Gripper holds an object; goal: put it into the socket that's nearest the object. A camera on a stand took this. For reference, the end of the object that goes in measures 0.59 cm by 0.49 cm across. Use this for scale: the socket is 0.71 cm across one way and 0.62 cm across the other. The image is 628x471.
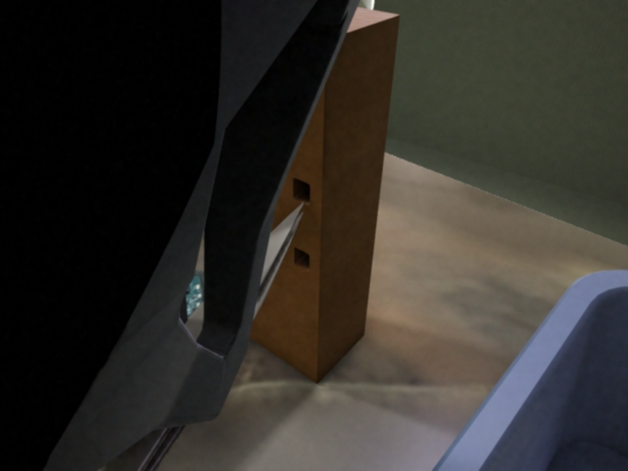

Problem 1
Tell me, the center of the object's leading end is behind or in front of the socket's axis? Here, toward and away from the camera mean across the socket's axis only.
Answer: Behind
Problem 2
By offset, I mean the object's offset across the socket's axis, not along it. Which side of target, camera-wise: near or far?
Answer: Far.
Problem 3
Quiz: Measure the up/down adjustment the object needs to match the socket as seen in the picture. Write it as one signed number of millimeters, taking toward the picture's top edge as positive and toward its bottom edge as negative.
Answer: +4.1 mm
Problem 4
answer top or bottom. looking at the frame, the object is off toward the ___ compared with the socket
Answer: bottom
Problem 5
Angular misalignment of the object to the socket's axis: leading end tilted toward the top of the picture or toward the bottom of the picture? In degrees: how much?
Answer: Up, 11°
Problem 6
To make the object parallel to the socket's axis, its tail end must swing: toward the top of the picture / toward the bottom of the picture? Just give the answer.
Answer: Up
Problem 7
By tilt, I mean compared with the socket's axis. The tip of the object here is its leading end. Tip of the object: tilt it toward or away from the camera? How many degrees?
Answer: Toward, 20°
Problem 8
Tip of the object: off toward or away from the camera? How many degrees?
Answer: Away, 20°
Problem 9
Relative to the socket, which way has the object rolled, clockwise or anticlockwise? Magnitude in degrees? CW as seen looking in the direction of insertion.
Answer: Anticlockwise, 1°
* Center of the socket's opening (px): (301, 191)
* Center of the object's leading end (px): (303, 208)
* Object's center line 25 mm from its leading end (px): (270, 254)
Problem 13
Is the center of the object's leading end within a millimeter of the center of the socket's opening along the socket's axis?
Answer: Yes
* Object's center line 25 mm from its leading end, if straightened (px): (239, 250)
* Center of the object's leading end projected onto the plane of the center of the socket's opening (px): (304, 207)
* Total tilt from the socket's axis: 22°
